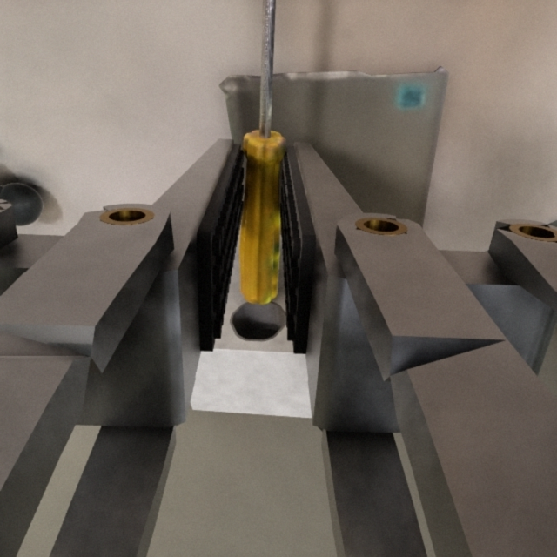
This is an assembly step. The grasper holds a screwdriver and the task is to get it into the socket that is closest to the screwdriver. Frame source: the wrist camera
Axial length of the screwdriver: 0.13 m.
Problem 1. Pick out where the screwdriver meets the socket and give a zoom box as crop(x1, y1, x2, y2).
crop(180, 130, 400, 350)
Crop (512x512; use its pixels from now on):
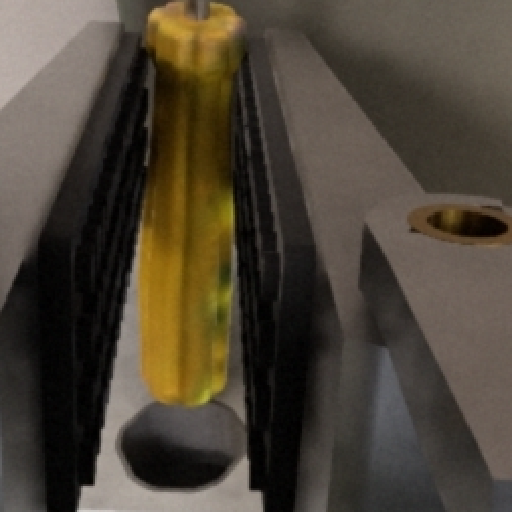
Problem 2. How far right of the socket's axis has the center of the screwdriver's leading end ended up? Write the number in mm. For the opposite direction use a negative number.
1.2
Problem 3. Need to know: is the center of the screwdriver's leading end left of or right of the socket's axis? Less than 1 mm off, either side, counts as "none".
Right
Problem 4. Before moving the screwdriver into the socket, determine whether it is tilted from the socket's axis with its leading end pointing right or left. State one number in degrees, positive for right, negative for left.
-7
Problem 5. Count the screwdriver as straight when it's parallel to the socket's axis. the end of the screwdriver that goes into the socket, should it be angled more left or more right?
right
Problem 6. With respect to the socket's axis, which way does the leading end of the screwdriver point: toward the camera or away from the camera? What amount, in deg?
2 degrees toward
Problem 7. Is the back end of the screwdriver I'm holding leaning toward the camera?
No.
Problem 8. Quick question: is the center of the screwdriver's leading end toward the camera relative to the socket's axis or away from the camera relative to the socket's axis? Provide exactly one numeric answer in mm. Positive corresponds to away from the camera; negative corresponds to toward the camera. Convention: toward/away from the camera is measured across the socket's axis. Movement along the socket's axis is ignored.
8.6
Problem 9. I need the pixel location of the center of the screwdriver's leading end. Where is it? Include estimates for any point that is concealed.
(183, 386)
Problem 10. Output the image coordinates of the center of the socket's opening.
(182, 440)
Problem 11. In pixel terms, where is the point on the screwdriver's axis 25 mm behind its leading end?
(187, 248)
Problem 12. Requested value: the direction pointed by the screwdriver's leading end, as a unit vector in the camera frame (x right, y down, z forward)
[-0.05, 0.77, 0.64]
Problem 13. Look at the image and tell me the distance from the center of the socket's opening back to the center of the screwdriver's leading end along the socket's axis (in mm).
2.5
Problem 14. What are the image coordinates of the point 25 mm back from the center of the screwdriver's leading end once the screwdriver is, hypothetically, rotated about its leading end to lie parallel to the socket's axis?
(165, 254)
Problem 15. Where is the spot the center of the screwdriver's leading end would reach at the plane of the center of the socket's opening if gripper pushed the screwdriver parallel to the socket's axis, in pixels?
(184, 397)
